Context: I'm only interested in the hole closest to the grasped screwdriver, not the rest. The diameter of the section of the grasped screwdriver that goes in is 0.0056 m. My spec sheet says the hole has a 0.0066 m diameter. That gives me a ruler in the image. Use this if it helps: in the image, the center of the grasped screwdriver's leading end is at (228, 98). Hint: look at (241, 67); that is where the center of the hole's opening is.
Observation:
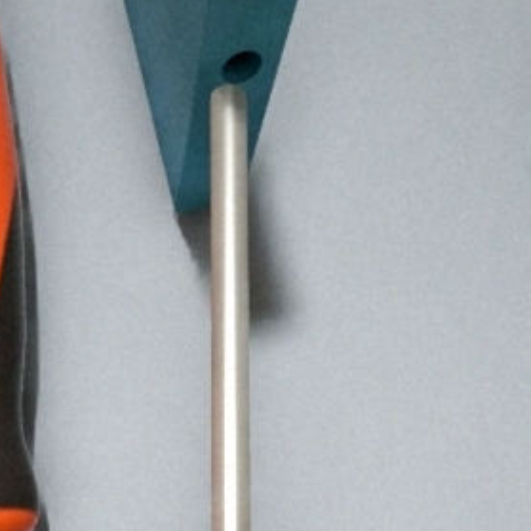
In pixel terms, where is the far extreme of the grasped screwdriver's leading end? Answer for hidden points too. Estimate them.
(231, 113)

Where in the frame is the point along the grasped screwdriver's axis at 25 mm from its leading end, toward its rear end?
(229, 244)

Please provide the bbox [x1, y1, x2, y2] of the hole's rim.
[221, 50, 261, 83]

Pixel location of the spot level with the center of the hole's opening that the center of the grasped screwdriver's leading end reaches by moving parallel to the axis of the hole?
(220, 65)

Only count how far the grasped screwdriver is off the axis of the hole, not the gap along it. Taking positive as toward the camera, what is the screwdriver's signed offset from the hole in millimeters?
+2.3 mm

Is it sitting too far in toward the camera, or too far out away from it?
Too far in toward the camera

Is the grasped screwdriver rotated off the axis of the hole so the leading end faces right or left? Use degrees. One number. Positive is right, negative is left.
11

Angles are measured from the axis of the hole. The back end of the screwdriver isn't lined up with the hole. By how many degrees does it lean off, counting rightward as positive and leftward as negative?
-11°

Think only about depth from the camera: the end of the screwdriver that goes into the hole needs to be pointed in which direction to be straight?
Toward the camera
